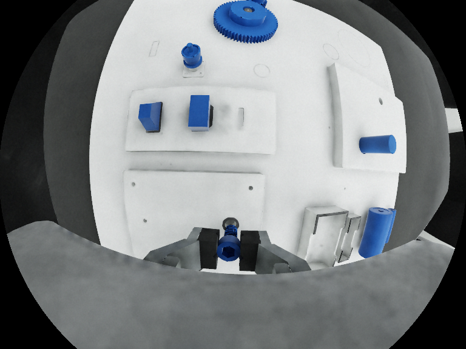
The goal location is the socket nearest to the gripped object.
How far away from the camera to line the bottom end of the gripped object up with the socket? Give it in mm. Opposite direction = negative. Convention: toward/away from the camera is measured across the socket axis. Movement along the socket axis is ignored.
2.4
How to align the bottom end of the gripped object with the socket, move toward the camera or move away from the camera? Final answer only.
away
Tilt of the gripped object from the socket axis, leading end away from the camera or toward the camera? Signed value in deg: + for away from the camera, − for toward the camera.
2.5
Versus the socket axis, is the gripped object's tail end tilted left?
yes
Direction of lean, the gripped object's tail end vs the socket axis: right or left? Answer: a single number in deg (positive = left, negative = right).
7.6
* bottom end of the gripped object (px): [231, 229]
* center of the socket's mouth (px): [230, 224]
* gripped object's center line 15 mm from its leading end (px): [229, 239]
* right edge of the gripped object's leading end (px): [237, 228]
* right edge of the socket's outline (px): [236, 223]
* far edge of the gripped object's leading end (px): [232, 235]
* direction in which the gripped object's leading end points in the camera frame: [0.04, -0.08, 1.00]
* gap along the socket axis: 13.5 mm
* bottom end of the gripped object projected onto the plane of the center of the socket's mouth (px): [229, 222]
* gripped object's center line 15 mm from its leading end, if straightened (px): [233, 240]
